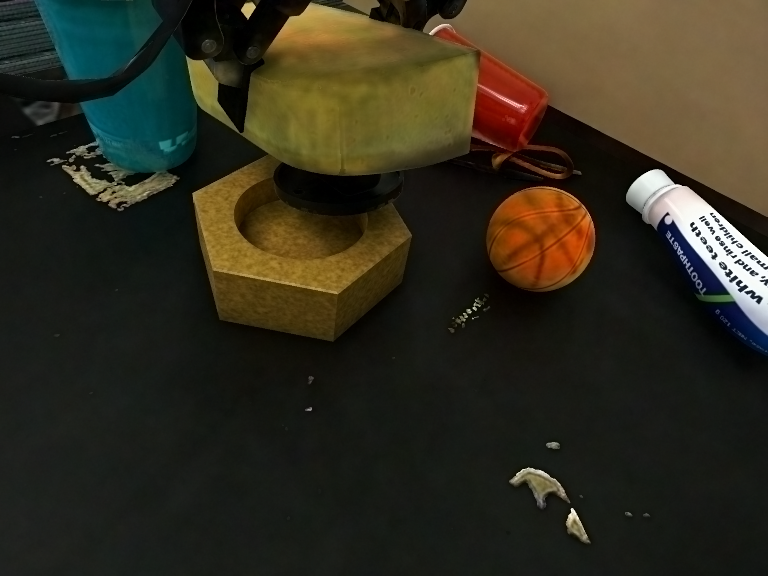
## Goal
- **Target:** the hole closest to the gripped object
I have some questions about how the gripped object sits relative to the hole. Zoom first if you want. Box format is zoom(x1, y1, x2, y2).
zoom(130, 0, 510, 380)
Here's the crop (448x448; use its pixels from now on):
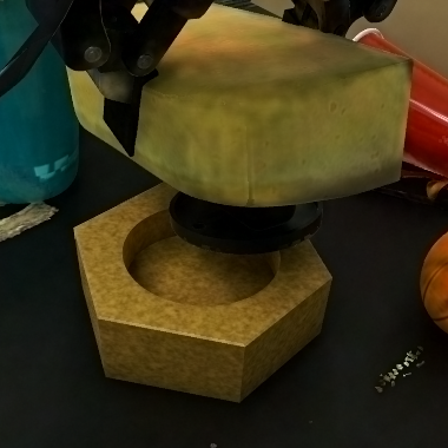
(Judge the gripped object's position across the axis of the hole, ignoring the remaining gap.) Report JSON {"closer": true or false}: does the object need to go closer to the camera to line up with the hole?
{"closer": true}
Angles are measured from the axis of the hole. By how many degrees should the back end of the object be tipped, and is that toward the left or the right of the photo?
6°, toward the right.
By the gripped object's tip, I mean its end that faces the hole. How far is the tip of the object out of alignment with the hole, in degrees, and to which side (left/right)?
6 degrees, right
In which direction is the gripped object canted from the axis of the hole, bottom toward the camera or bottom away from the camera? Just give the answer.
Toward
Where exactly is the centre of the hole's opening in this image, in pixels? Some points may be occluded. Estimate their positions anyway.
(202, 251)
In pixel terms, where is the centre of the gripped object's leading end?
(247, 217)
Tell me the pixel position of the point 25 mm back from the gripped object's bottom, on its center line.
(244, 165)
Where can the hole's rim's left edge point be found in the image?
(123, 245)
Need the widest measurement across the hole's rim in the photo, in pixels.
158
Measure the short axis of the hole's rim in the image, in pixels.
100
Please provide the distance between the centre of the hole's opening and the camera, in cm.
30.4 cm
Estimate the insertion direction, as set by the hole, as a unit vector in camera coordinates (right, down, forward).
[-0.13, 0.68, 0.72]
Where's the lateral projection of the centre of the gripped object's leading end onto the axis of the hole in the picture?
(203, 228)
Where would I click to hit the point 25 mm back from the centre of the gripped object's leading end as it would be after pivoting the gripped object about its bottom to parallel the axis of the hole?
(251, 170)
